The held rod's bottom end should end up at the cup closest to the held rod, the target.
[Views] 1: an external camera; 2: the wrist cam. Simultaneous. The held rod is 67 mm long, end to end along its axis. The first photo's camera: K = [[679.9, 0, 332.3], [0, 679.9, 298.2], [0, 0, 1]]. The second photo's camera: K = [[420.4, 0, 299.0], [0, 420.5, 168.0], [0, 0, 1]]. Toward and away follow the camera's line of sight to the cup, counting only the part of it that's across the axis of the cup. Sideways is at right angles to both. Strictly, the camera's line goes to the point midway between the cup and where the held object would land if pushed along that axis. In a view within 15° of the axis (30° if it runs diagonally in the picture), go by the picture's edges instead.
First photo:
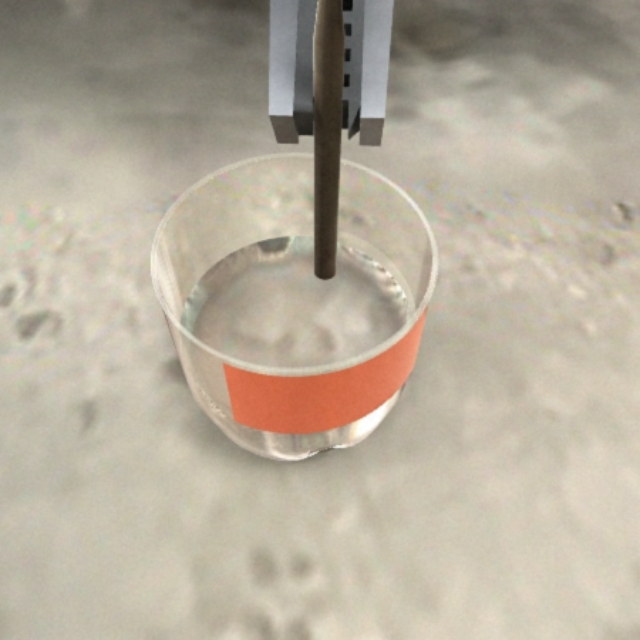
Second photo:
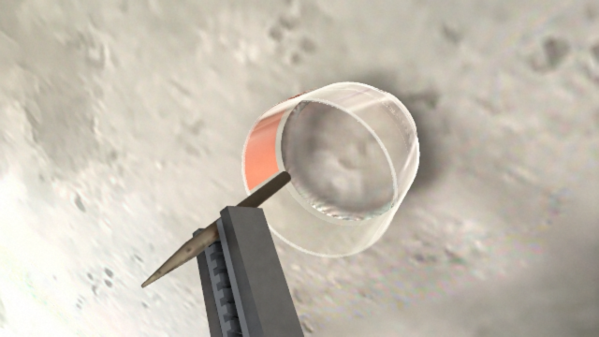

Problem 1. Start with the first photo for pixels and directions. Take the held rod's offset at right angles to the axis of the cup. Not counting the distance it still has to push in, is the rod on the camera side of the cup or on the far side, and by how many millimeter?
On the camera side, 7.6 mm.
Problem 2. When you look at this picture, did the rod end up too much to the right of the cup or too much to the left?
right
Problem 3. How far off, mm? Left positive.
-6.0 mm
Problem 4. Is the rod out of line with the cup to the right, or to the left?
right
